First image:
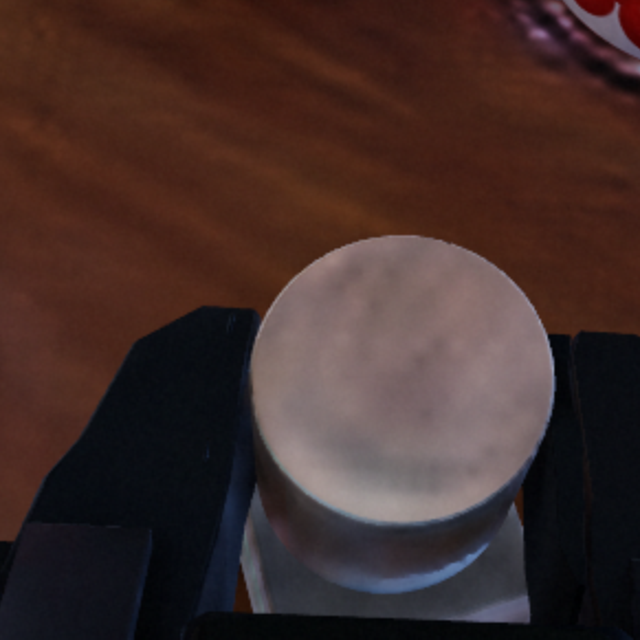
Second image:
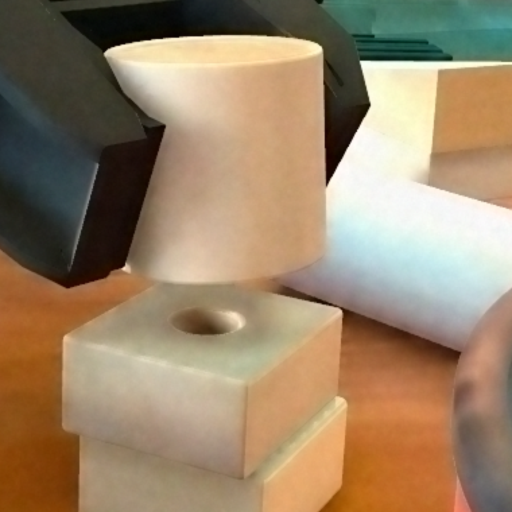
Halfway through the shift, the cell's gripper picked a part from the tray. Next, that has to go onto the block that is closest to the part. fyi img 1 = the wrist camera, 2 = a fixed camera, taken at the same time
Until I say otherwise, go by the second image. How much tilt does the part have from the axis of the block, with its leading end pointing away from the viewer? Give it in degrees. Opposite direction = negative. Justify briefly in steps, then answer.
If it were straight, the part would be seen about 71° from end-on
It's seen about 74° from end-on
Its upper end leans 74 - 71 = 3° away from the viewer, so its leading end points toward the viewer
So: -3

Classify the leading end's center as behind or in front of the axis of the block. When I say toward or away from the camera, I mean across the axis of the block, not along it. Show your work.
The second image: leading end at (221, 254), block at (209, 321)
The first image: leading end at (388, 461), block at (384, 511)
Let g be the gap along the axis, d the offset away from the second image's camera, and s the offset to the right in the second image
s ≈ 1.4 mm
In the second image it looks 9.4 mm out along the axis: 0.93 g + 0.38 d = 9.4
In the first image it looks 5.7 mm out along the axis: 0.35 g - 0.72 d + 0.59 s = 5.7
Solving: g = 10.7 mm, d = -1.5 mm
So: In front

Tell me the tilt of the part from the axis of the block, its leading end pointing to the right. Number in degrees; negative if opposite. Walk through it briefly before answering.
Leading end at (221, 254)
20 mm back along its center line: (216, 115)
If it were straight, that would be at (227, 117)
The difference has a component of 11.2 px to the left
At about 7.27 px/mm, that's 11.2 / 7.27 = 1.5 mm
Its upper end leans asin(1.5 / 20) = 4° that way, so its leading end points to the right
So: +4
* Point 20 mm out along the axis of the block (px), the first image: (391, 445)
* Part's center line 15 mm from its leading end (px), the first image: (396, 419)
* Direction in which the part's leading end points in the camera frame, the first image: [-0.15, 0.50, 0.85]
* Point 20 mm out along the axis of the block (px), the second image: (214, 188)
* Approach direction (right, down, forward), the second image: [-0.07, 0.96, 0.26]
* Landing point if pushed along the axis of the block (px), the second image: (218, 325)
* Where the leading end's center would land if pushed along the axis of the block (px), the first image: (385, 495)
